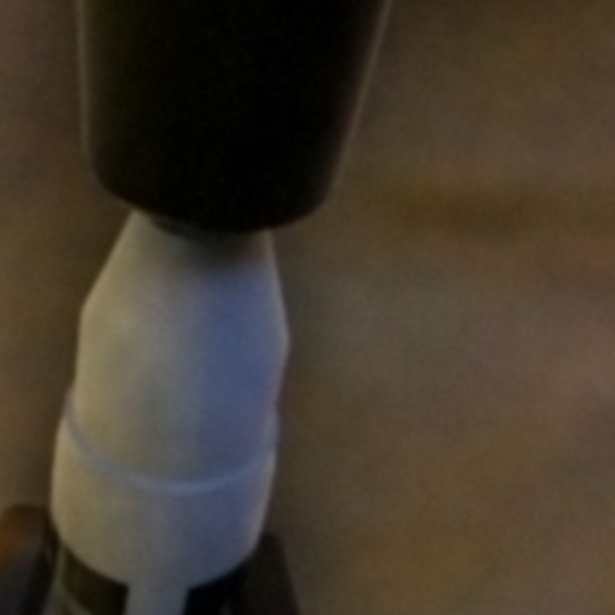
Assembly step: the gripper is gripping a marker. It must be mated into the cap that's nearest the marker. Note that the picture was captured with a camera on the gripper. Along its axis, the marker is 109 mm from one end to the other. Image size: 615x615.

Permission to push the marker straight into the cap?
Yes. It's lined up and straight, so slide it straight in.
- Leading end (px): [203, 206]
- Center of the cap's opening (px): [211, 161]
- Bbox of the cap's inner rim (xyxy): [93, 104, 328, 229]
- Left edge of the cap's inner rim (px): [94, 146]
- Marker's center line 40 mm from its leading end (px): [142, 590]
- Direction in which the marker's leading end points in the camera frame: [0.06, -0.86, -0.50]
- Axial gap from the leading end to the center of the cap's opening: 3.5 mm
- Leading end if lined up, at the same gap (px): [205, 207]
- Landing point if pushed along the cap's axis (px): [209, 160]
